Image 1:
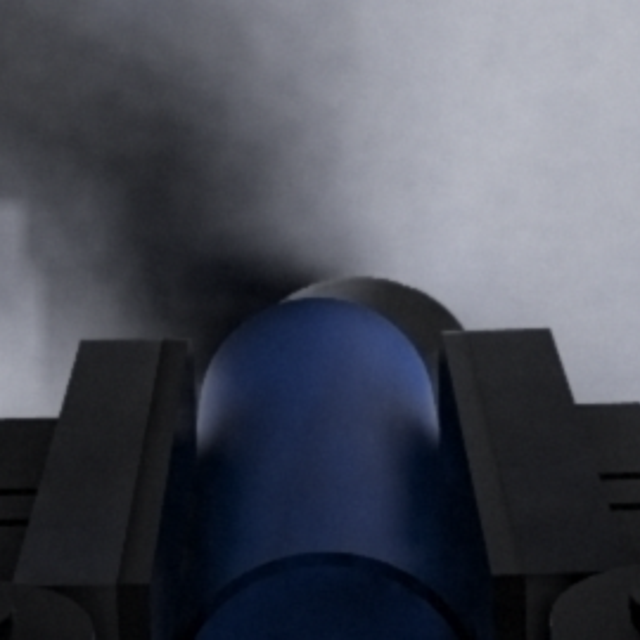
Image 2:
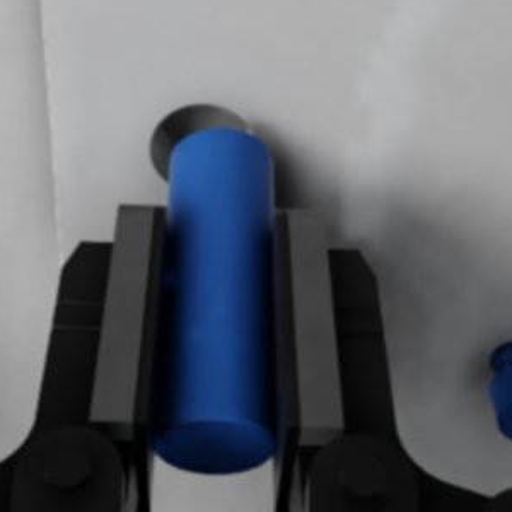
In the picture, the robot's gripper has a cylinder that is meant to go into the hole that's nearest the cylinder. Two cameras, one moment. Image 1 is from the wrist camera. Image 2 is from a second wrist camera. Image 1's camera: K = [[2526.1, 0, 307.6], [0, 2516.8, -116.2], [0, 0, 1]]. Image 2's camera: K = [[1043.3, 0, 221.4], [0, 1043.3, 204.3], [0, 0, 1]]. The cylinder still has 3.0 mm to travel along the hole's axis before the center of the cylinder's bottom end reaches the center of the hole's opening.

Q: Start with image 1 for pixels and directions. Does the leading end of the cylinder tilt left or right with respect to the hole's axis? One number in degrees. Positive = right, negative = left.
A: -1
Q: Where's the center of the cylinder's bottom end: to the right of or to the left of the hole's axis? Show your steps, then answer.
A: Leading end at (316, 408), hole at (358, 383)
Gap along the axis ≈ 3.0 mm
Pushed straight in, it lands at (316, 385)
Its miss has a component of 41.9 px left
Scale that way ≈ 14.21 px/mm
Offset = 41.9 / 14.21 = 2.9 mm
Final answer: Left
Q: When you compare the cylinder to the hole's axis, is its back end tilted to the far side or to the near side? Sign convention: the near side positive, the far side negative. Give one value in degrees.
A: 15
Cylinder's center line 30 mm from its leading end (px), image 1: (321, 569)
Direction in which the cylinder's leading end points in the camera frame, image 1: [-0.01, -0.10, 0.99]
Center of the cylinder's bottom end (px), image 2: (221, 161)
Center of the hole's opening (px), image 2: (203, 151)
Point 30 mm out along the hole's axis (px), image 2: (199, 268)
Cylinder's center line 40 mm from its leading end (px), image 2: (215, 385)
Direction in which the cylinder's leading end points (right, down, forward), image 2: [0.02, -0.77, 0.63]
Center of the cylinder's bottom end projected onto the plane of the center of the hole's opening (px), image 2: (221, 151)
